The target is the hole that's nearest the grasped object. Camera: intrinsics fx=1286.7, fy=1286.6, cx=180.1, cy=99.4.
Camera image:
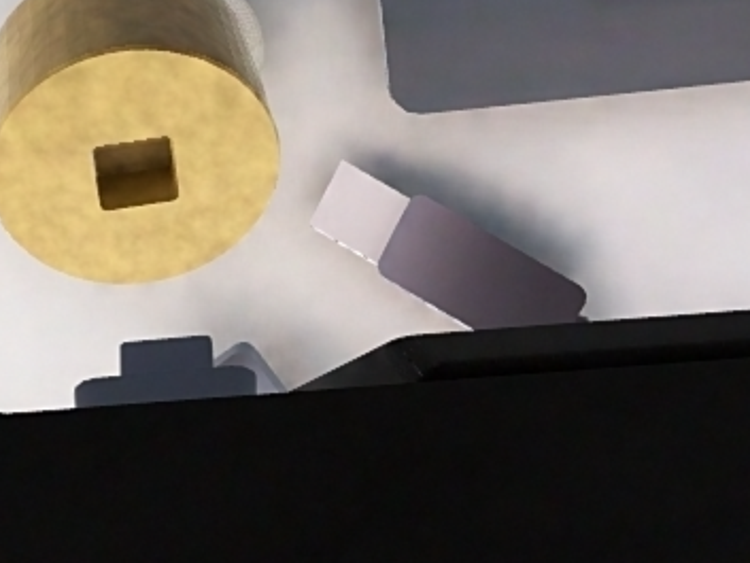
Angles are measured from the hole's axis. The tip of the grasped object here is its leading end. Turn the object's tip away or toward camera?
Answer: away
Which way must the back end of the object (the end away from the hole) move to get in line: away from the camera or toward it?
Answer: Toward it
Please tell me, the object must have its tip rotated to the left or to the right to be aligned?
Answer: To the left.
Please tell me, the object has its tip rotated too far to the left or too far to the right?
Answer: Too far to the right.
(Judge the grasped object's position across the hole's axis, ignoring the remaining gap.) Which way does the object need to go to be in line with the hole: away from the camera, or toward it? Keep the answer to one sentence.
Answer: It needs to go away from the camera.
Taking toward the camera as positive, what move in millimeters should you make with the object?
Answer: -3.5 mm
